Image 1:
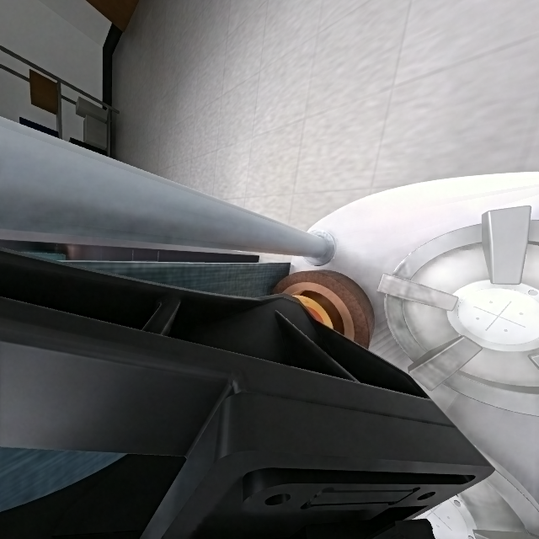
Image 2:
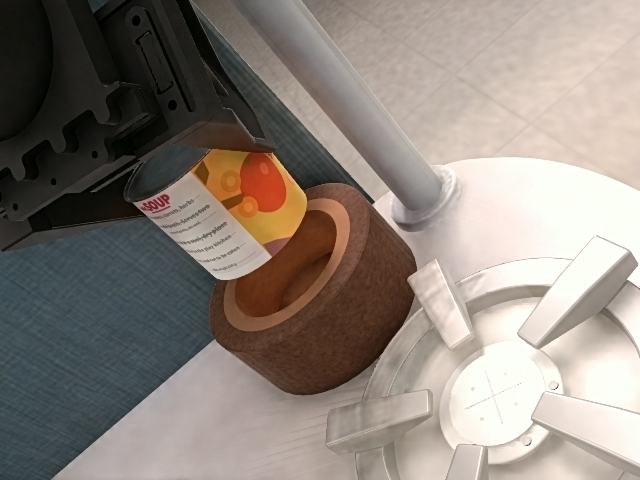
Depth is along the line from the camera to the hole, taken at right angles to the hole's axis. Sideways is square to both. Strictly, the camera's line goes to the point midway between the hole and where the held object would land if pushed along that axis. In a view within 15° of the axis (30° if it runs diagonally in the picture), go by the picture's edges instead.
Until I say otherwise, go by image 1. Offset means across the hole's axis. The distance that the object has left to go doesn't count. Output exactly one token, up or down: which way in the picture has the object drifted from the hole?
up
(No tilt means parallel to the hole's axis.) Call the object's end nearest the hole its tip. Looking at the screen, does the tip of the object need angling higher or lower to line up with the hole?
Higher
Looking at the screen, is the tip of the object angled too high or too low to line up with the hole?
Too low
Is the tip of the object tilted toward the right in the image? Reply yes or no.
yes
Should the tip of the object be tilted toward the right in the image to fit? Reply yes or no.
no
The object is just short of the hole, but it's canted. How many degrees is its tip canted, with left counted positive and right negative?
-2°
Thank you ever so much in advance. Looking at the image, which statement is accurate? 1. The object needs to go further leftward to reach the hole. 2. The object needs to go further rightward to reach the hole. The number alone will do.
1
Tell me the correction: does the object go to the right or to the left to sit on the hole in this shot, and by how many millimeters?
To the left, 2.5 millimeters
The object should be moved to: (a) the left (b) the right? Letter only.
a
